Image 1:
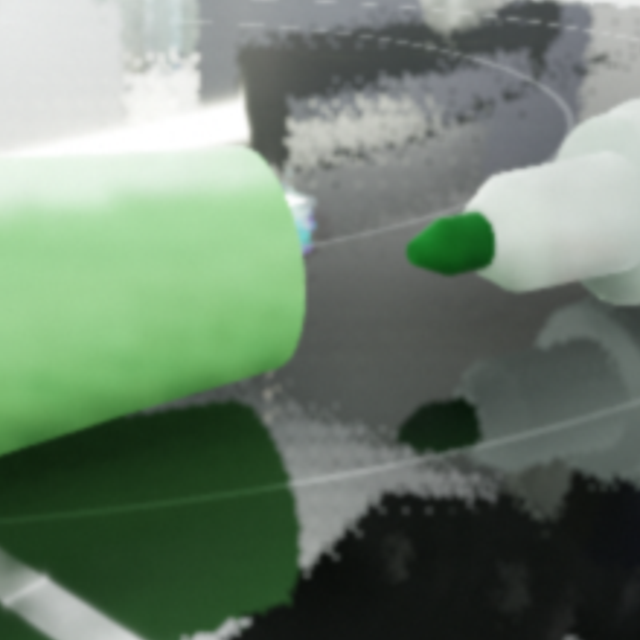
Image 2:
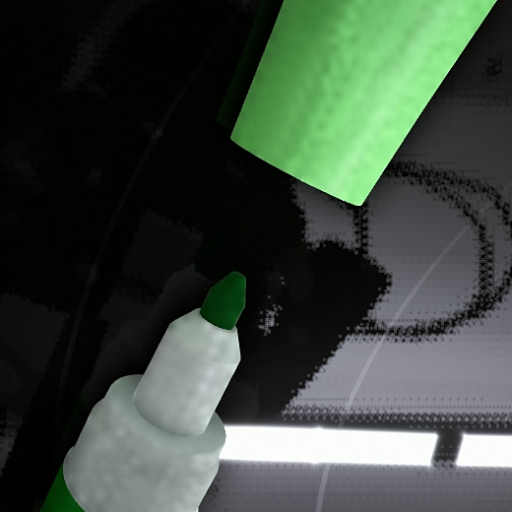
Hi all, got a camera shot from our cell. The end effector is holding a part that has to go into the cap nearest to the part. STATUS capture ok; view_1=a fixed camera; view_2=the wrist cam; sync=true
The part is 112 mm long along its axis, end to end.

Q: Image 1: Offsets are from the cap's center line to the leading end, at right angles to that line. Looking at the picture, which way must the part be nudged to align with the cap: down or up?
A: Up
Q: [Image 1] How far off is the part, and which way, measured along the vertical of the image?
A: 1.6 mm toward the bottom
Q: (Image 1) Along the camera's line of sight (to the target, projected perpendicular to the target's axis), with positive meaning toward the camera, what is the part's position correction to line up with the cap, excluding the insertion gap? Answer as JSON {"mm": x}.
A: {"mm": 0.9}
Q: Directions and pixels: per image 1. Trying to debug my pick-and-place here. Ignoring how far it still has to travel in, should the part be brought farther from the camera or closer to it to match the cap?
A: Closer
